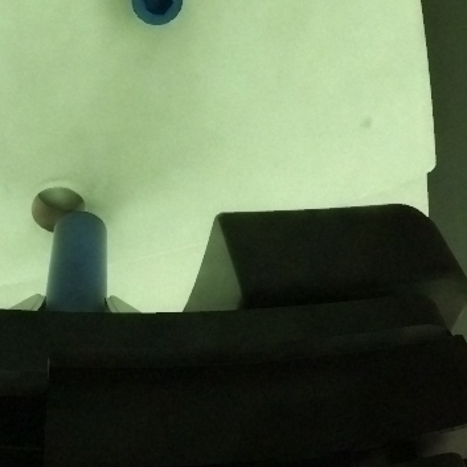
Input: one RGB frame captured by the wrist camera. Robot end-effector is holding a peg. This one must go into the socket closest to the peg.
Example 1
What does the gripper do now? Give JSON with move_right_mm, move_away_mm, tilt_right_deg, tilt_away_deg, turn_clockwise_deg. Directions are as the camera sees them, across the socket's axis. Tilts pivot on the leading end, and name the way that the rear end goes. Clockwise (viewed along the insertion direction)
{"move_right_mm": -7.1, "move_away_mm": -3.4, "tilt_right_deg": 0, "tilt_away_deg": 1, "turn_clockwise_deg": 0}
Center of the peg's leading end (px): [80, 232]
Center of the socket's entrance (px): [58, 210]
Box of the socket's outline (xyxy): [31, 187, 86, 233]
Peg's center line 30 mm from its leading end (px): [76, 294]
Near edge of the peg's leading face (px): [82, 210]
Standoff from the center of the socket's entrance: 5.7 mm
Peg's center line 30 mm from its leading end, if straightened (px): [76, 295]
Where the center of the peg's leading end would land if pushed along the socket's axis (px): [81, 222]
